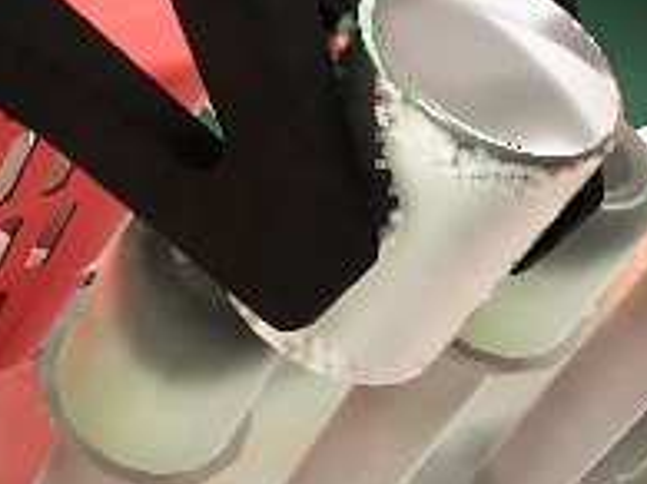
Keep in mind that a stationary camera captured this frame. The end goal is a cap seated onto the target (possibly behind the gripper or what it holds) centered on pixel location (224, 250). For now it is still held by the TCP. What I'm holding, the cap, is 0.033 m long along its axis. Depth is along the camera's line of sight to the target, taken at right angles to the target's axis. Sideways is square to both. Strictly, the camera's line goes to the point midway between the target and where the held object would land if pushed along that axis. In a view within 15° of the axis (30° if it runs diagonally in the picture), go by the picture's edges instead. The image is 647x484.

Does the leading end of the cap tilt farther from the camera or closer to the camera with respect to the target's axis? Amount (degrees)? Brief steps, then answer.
If it were straight, the cap would be seen about 43° from end-on
It's seen about 48° from end-on
Its tail end leans 48 - 43 = 5° farther from the camera, so its leading end points closer to the camera
Answer: Closer, 5 degrees
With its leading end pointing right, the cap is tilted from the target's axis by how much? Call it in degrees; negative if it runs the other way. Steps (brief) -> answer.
Leading end at (332, 276)
30 mm back along its center line: (484, 67)
If it were straight, that would be at (456, 71)
The difference has a component of 23.7 px right
At about 11.74 px/mm, that's 23.7 / 11.74 = 2.0 mm
Its tail end leans asin(2.0 / 30) = 4° that way, so its leading end points left
Answer: -4
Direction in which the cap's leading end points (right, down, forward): [-0.34, 0.64, 0.69]
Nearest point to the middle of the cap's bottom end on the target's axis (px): (236, 226)
